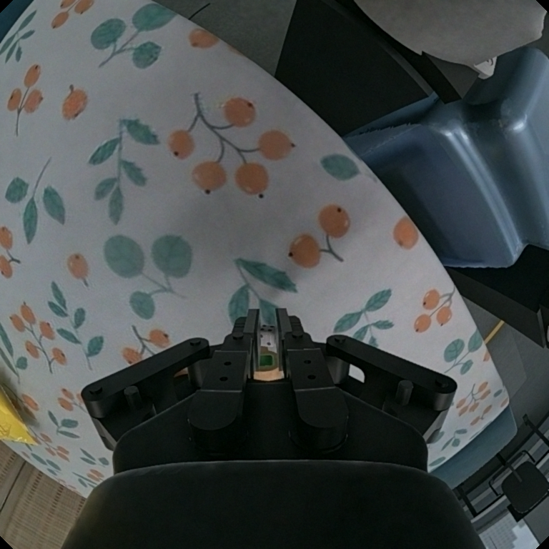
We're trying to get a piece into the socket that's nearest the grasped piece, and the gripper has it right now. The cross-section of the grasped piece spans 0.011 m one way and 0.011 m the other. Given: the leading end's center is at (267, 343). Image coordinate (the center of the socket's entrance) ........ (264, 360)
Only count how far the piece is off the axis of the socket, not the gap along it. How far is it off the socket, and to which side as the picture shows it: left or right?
3 mm to the right
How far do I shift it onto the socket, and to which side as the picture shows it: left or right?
3 mm to the left
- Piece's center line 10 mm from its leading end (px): (267, 329)
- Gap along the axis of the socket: 15 mm
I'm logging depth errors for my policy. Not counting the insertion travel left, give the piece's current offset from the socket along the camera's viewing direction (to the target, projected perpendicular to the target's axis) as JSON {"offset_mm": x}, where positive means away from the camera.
{"offset_mm": -2}
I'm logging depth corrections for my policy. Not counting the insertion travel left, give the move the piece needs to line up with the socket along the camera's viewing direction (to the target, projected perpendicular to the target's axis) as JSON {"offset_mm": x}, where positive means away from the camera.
{"offset_mm": 2}
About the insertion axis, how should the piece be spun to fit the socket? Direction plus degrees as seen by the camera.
CCW 20.0°
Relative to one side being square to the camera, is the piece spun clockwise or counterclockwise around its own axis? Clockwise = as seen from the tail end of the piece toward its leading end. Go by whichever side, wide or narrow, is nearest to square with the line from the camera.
Clockwise
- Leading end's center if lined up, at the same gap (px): (263, 341)
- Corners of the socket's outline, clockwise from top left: (254, 355), (271, 354), (273, 365), (255, 366)
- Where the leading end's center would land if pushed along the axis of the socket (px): (268, 362)
